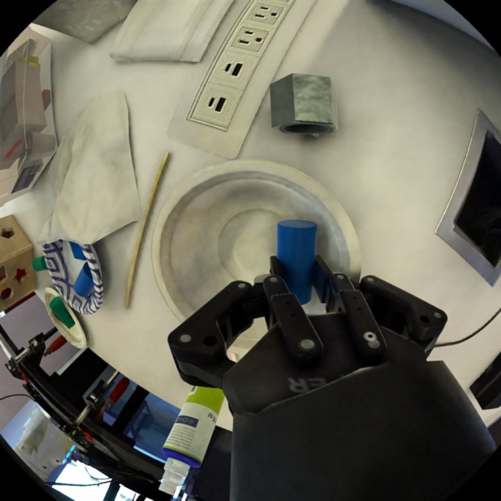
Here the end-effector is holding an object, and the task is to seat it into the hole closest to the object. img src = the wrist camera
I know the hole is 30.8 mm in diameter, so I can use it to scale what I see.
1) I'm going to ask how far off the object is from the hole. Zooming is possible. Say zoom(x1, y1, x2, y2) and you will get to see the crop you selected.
zoom(160, 40, 400, 280)
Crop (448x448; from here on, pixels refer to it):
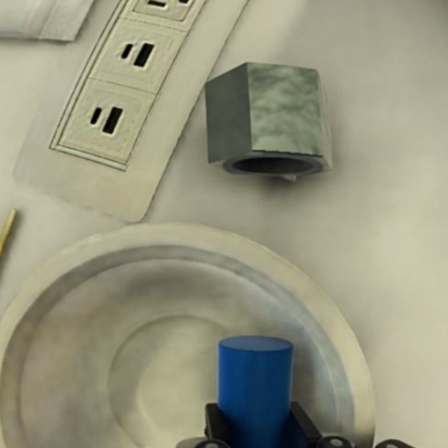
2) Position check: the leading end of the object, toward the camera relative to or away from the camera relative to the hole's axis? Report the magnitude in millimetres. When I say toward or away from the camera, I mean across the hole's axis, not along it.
2.3 mm toward
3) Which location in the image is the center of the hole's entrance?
(272, 166)
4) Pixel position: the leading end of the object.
(255, 342)
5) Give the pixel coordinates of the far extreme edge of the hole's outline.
(272, 173)
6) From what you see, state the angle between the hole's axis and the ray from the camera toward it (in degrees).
78
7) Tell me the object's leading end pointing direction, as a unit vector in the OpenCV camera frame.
[-0.03, -0.95, -0.33]
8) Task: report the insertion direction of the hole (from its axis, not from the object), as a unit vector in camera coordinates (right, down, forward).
[-0.03, -0.94, -0.34]
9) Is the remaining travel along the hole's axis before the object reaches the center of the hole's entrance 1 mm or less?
No
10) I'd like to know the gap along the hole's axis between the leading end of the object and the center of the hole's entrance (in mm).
67.8
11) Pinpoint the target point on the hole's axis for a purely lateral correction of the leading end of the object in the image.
(272, 341)
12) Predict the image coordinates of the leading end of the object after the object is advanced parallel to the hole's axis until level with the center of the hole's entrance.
(254, 164)
